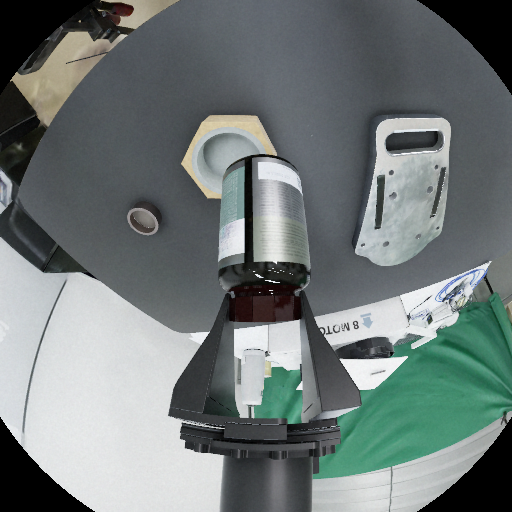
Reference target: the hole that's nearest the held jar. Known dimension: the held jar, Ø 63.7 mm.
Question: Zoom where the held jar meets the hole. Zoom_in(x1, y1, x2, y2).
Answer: zoom_in(120, 110, 430, 420)
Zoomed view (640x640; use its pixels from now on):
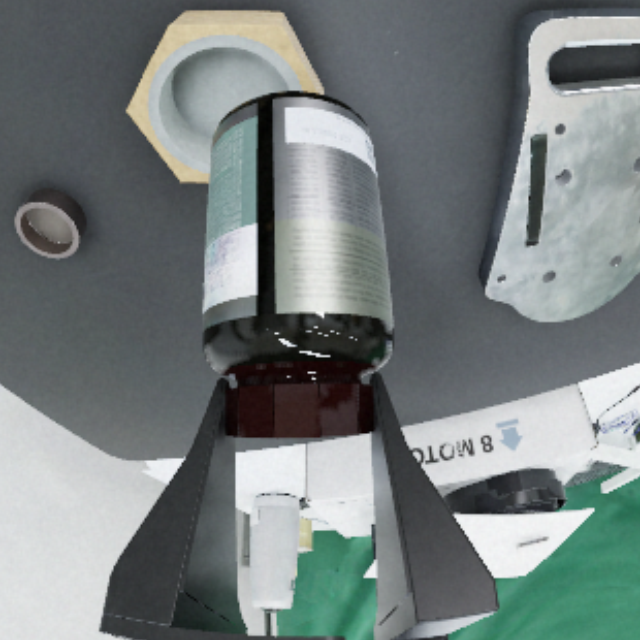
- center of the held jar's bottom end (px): [291, 138]
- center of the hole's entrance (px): [224, 110]
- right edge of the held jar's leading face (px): [361, 145]
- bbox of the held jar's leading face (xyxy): [217, 88, 364, 176]
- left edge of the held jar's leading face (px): [217, 133]
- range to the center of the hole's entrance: 22.4 cm
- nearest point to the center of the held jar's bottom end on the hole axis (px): [211, 152]
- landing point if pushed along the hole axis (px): [290, 98]
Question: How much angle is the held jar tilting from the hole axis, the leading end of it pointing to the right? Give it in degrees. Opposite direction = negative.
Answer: -6
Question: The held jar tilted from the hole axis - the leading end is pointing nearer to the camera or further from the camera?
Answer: nearer
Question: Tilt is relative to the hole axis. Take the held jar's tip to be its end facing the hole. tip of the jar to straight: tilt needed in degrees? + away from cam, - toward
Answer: +25°
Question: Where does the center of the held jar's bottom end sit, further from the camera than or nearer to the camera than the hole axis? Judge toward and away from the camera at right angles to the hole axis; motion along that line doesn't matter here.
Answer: nearer
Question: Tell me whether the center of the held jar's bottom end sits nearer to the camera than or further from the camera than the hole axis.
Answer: nearer
